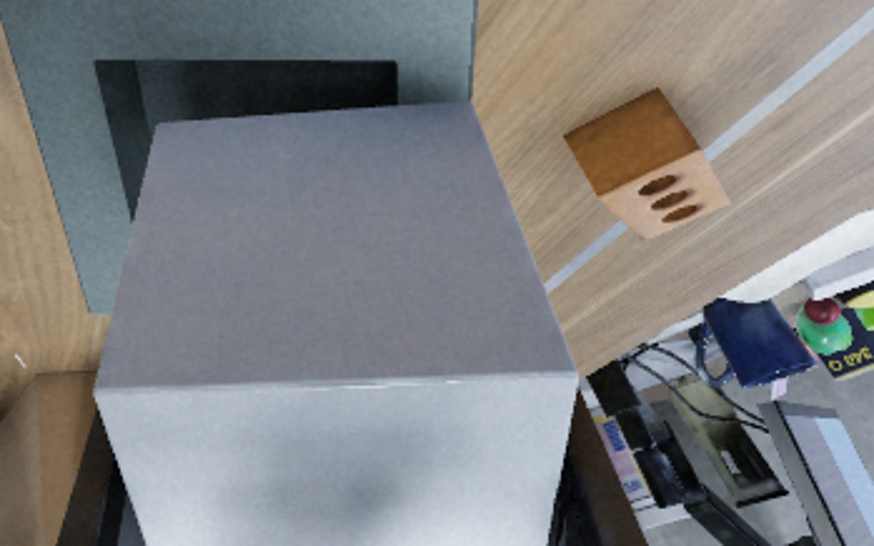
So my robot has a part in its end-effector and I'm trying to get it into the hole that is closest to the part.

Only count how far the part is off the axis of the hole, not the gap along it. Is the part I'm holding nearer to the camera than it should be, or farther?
It's farther than it should be.

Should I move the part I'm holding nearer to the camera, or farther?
I should move it nearer.

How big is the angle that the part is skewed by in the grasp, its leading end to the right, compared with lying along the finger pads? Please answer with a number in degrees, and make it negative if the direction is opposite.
0

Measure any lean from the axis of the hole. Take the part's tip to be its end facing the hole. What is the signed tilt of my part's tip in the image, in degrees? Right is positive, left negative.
-8°
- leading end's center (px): [320, 227]
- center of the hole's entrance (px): [253, 182]
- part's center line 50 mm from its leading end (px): [333, 427]
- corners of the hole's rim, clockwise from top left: [92, 59], [397, 60], [396, 291], [143, 273]
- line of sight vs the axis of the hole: 41 degrees
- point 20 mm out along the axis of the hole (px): [236, 241]
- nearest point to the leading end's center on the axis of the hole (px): [248, 197]
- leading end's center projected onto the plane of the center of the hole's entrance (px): [322, 211]
